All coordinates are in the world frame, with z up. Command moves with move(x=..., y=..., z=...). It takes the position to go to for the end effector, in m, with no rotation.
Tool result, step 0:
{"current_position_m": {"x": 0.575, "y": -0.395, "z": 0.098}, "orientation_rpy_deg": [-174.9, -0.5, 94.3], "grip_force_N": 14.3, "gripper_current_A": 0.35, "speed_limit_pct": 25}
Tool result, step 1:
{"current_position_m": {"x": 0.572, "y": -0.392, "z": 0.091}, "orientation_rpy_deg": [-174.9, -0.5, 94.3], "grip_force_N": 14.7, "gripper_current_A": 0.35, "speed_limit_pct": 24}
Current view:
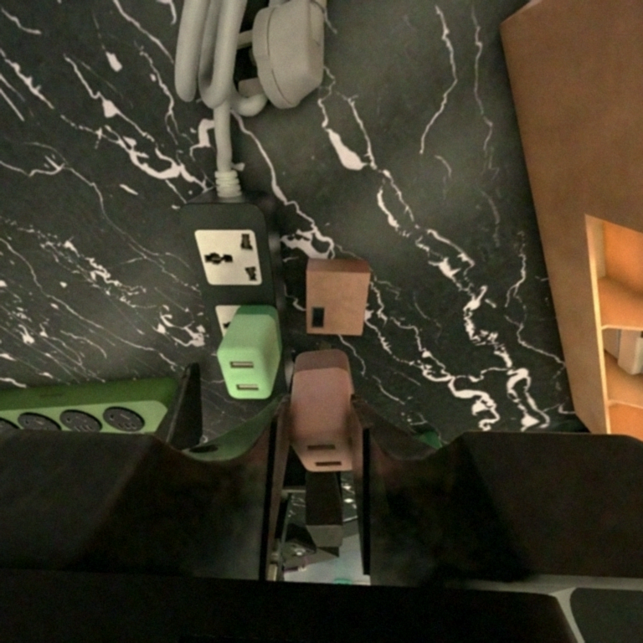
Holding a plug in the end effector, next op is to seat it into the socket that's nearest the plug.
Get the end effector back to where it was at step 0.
move(x=0.575, y=-0.395, z=0.098)

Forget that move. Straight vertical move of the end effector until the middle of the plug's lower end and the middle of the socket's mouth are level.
move(x=0.572, y=-0.392, z=0.056)

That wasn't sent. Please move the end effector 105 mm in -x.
move(x=0.467, y=-0.392, z=0.091)
